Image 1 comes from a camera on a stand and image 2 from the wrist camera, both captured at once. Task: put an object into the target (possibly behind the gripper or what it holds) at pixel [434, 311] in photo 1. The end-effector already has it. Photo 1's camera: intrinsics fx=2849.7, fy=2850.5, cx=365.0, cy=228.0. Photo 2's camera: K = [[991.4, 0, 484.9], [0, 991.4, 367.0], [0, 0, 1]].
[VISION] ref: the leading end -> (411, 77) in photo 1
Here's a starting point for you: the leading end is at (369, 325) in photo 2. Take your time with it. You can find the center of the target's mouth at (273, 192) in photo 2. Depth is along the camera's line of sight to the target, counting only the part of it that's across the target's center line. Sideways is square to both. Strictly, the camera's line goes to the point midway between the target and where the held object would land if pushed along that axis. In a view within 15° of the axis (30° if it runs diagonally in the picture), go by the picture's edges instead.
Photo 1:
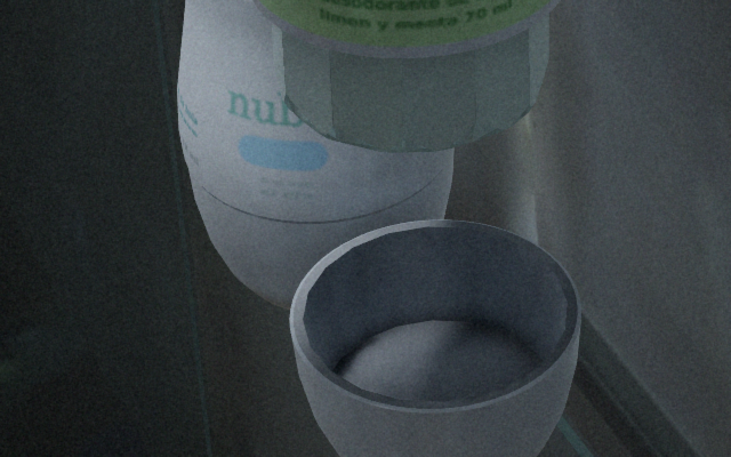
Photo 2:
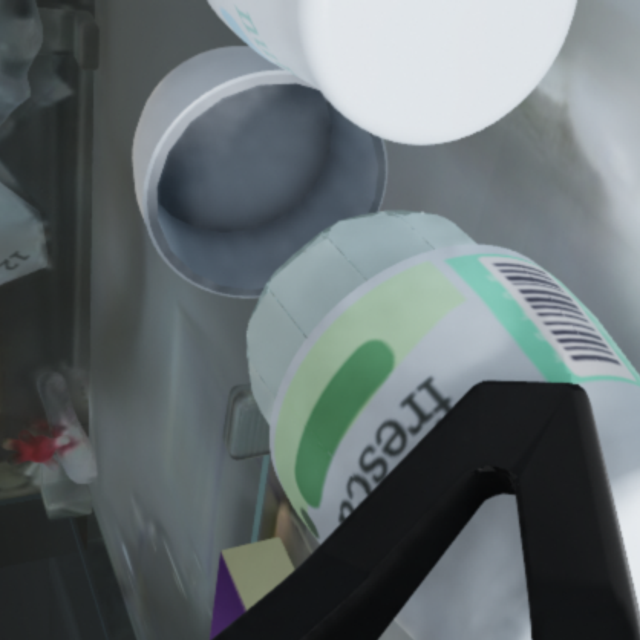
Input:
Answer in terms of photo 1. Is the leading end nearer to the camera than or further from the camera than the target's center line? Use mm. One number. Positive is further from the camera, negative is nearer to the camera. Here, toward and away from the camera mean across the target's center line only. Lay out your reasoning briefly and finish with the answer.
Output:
Photo 1: leading end at (411, 77), target at (434, 311)
Photo 2: leading end at (369, 325), target at (273, 192)
Let g be the gap along the axis, d the offset away from photo 1's camera, and s the offset to the right in photo 1
s ≈ -2.1 mm
In photo 1 it looks 40.2 mm out along the axis: 0.75 g + 0.66 d = 40.2
In photo 2 it looks 27.7 mm out along the axis: 0.57 g - 0.39 d + 0.73 s = 27.7
Solving: g = 52.3 mm, d = 1.5 mm
Final answer: +1.5
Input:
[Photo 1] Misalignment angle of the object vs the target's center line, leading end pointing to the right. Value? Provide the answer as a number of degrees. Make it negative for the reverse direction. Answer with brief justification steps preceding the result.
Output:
Leading end at (411, 77)
10 mm back along its center line: (410, 27)
If it were straight, that would be at (409, 30)
The difference has a component of 1.0 px to the right
At about 5.91 px/mm, that's 1.0 / 5.91 = 0.2 mm
Its tail end leans asin(0.2 / 10) = 1° that way, so its leading end points to the left
Final answer: -1
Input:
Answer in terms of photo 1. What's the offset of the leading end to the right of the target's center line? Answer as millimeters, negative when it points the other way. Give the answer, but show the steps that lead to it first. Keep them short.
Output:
Leading end at (411, 77), target at (434, 311)
Gap along the axis ≈ 52.5 mm
Pushed straight in, it lands at (423, 307)
Its miss has a component of 11.6 px to the left
Scale that way ≈ 5.46 px/mm
Offset = 11.6 / 5.46 = 2.1 mm
Final answer: -2.1
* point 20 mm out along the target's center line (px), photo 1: (431, 226)
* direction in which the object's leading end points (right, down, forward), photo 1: [0.04, 0.81, 0.59]
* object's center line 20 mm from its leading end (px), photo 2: (424, 389)
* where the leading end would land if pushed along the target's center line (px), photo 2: (267, 184)
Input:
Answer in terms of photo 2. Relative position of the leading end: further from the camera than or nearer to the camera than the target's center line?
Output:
nearer
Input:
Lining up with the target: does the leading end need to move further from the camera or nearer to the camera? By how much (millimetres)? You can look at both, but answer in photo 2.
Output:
further, 2.4 mm
